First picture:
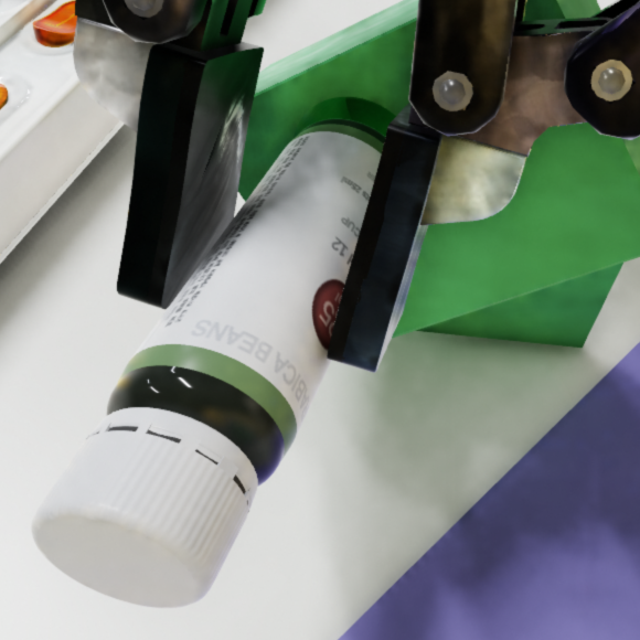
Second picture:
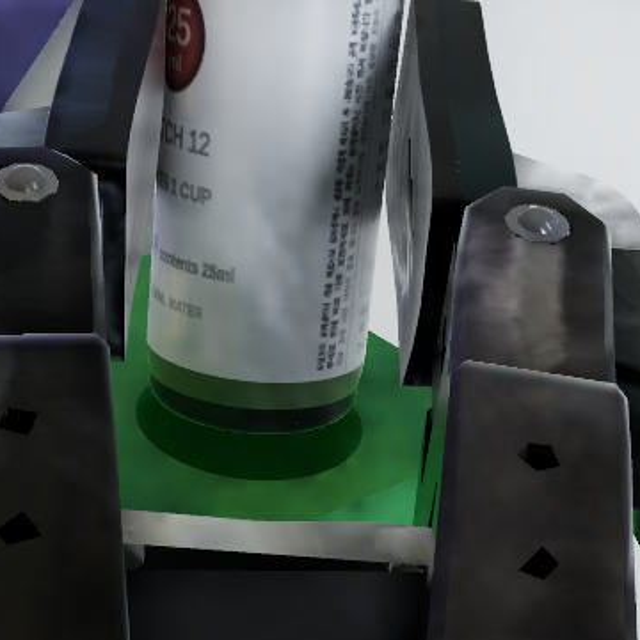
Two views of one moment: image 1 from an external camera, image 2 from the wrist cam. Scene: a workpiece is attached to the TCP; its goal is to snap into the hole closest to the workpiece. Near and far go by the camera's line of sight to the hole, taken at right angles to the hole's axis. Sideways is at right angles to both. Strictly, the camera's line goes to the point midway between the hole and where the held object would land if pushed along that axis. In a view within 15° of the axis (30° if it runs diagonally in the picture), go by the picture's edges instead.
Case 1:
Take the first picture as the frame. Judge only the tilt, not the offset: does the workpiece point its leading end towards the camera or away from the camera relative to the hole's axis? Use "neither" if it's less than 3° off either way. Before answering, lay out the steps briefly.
Leading end at [353, 165]
50 mm back along its center line: [234, 366]
If it were straight, that would be at [229, 324]
The difference has a component of 36.0 px away from the camera
At about 5.22 px/mm, that's 36.0 / 5.22 = 6.9 mm
Its tail end leans asin(6.9 / 50) = 8° that way, so its leading end points towards the camera
Answer: Towards
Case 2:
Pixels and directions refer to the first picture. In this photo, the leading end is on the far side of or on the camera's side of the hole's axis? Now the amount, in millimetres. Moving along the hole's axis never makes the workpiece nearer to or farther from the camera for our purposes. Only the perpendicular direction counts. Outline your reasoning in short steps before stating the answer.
The first picture: leading end at [353, 165], hole at [356, 158]
The second picture: leading end at [251, 402], hole at [249, 417]
Let g be the gap along the axis, d the offset away from the first picture's camera, and s the offset to the right in the first picture
s ≈ 0.3 mm
In the first picture it looks 1.3 mm out along the axis: 0.54 g + 0.84 d = 1.3
In the second picture it looks 1.7 mm out along the axis: 0.86 g + 0.48 d + 0.18 s = 1.7
Solving: g = 1.6 mm, d = 0.5 mm
Answer: Far side, 0.5 mm
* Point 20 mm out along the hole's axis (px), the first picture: [317, 209]
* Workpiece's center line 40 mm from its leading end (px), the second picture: [282, 41]
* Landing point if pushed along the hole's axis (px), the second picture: [249, 414]
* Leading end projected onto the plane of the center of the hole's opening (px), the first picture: [356, 161]
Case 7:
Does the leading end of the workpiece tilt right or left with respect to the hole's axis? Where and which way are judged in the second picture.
Right
